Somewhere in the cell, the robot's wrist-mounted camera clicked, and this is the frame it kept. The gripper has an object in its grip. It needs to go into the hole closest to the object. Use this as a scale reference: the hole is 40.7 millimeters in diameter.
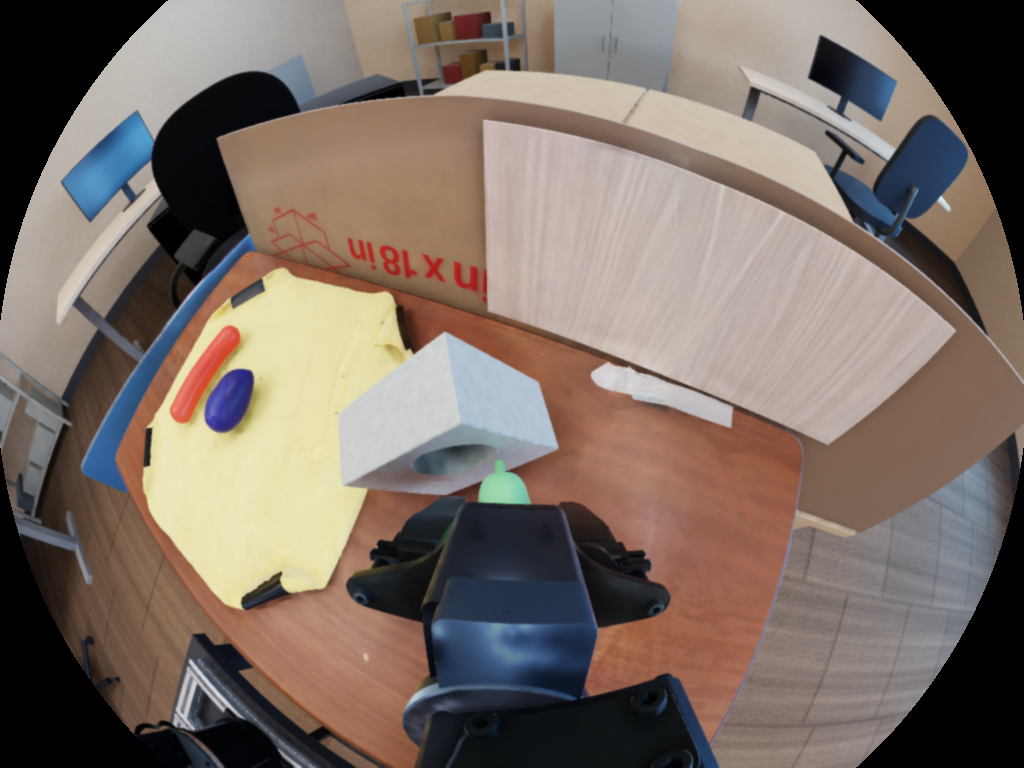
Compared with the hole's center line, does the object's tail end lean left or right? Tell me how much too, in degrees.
7° left
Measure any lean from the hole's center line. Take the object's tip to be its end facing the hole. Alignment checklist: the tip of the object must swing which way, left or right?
left
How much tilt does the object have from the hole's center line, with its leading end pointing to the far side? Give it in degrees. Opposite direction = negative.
1
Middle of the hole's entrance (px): [455, 461]
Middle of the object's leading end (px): [499, 460]
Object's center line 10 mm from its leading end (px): [501, 481]
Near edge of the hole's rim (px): [449, 446]
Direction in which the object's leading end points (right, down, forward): [-0.11, -0.86, 0.50]
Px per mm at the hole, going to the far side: 0.7
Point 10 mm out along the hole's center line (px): [459, 481]
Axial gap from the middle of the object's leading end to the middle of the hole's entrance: 3.6 mm
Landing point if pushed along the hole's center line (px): [497, 453]
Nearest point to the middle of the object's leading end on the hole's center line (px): [456, 468]
